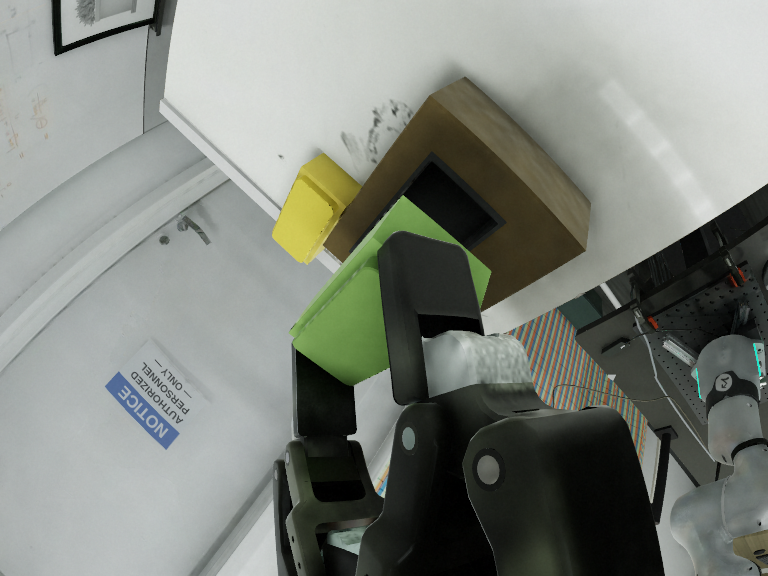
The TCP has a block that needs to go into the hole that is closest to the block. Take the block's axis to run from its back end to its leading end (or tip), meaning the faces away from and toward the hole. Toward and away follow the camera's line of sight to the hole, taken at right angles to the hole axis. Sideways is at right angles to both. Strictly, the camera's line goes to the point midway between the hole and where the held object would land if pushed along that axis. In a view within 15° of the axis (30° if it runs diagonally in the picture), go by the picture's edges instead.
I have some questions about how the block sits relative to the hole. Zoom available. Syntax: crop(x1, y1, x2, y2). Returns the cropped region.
crop(190, 20, 610, 440)
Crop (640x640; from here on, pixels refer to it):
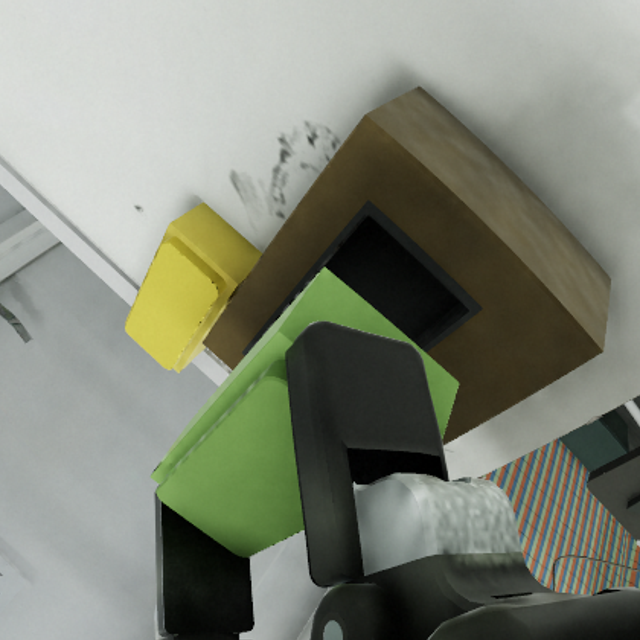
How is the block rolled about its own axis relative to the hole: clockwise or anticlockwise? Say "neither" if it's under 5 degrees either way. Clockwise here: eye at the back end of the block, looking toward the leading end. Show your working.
Across its leading end, its midline runs from (242, 359) to (358, 450)
Matched to the hole, that would run from (242, 359) to (358, 449)
So it's rolled about 1° clockwise
Answer: neither
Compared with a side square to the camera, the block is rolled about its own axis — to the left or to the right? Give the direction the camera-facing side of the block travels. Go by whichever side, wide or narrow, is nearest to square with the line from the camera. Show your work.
Across its leading end, its midline runs from (242, 359) to (358, 450)
Square to the camera, that would run from (237, 368) to (366, 442)
So it's rolled about 13° to the right
Answer: Right
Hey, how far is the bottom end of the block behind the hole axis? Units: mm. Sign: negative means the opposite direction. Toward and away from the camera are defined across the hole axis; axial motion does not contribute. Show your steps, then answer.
Leading end at (301, 405), hole at (344, 333)
Gap along the axis ≈ 34.6 mm
Pushed straight in, it lands at (366, 321)
Its miss has a component of 23.3 px toward the viewer
Scale that way ≈ 2.85 px/mm
Offset = 23.3 / 2.85 = 8.2 mm
Answer: -8.2
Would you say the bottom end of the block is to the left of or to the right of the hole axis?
Right
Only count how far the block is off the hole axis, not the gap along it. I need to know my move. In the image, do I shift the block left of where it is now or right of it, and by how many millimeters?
Left of it, 2.6 mm
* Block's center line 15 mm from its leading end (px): (272, 456)
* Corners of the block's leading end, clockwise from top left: (324, 266), (459, 383), (286, 495), (189, 421)
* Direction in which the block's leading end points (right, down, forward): [0.39, -0.67, 0.64]
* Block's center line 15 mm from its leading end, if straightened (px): (265, 452)
